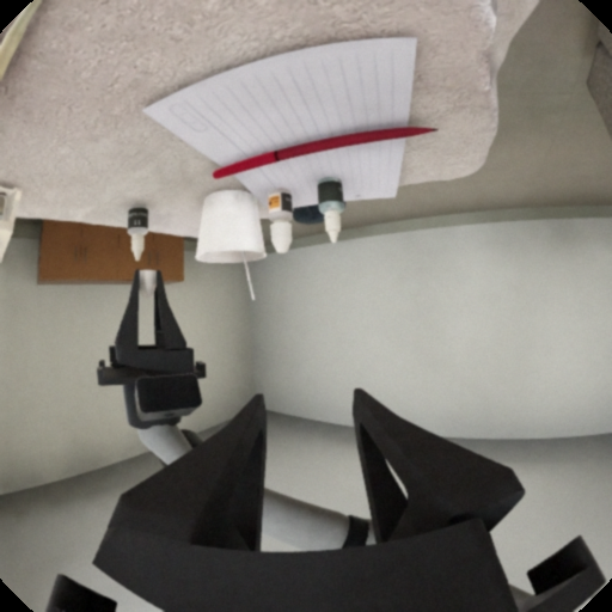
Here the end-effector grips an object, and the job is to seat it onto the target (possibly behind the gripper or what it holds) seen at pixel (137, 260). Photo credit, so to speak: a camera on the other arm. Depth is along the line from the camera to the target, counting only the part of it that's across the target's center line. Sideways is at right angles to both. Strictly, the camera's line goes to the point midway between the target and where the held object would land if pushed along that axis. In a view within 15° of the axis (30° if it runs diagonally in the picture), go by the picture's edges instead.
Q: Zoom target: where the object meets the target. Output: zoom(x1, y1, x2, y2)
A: zoom(70, 200, 190, 320)
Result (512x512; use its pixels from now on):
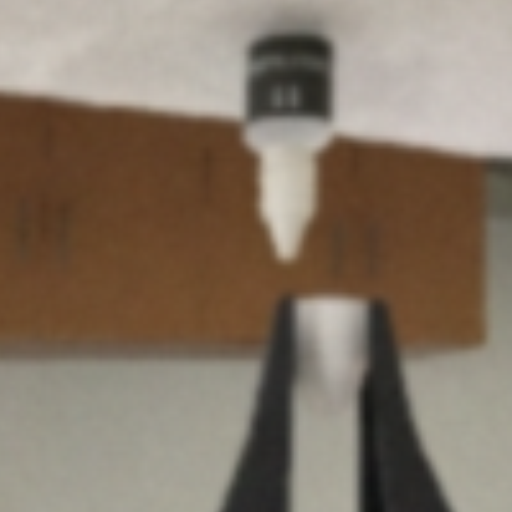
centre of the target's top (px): (287, 258)
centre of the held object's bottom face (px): (328, 304)
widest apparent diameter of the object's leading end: 81 px
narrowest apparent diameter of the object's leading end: 13 px
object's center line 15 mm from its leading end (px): (328, 369)
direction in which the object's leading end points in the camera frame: [-0.05, -1.00, 0.01]
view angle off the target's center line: 80 degrees
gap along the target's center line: 11.9 mm
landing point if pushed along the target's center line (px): (328, 252)
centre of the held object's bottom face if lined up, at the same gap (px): (287, 309)
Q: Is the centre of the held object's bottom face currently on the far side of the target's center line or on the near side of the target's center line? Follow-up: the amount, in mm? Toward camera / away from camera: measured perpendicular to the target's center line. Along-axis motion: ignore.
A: Unclear from this view: somewhere between 18.0 mm to the near side and 10.0 mm to the far side. I'd look again from closer, or from another side.
